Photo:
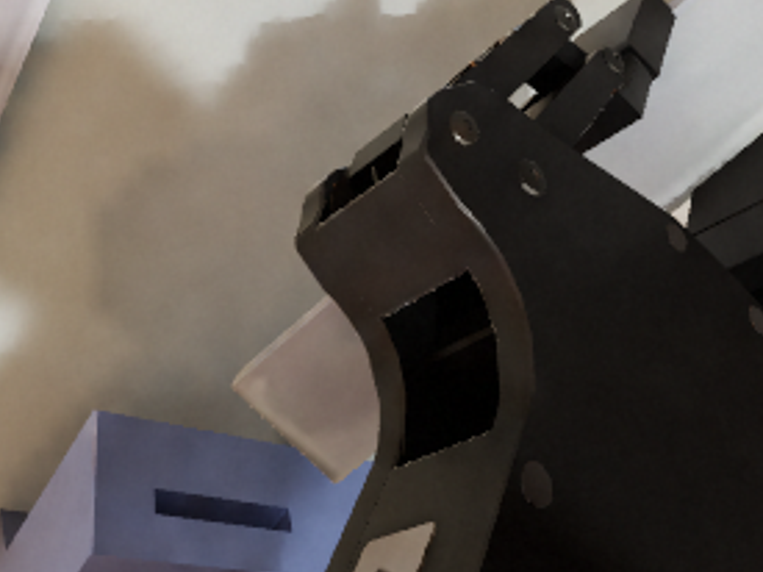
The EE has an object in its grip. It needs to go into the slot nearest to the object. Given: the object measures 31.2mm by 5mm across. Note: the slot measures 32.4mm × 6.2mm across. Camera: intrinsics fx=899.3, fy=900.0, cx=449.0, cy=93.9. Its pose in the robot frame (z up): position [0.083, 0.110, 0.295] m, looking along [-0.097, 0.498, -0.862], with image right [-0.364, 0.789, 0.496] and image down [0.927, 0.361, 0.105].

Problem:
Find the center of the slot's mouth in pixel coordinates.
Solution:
(225, 511)
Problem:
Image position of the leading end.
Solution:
(284, 431)
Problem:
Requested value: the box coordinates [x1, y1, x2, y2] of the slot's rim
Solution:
[154, 488, 292, 532]
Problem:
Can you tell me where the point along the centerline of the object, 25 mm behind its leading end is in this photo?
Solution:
(368, 363)
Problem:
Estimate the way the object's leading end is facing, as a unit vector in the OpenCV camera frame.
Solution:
[-0.72, 0.65, 0.25]
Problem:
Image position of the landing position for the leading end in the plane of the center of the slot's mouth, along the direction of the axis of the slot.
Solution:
(227, 512)
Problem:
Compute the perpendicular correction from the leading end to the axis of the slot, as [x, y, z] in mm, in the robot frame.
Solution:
[-0.1, -0.4, -0.2]
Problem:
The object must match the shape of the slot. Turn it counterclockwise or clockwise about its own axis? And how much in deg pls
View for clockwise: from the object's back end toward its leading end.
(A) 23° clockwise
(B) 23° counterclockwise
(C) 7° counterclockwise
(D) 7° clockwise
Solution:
B
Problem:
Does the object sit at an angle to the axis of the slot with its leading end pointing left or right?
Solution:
left
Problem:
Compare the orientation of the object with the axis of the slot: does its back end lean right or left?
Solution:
right
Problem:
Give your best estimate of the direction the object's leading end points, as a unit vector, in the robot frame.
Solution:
[0.84, -0.21, -0.50]
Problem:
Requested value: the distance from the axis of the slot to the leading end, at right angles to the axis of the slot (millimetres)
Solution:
0.5 mm
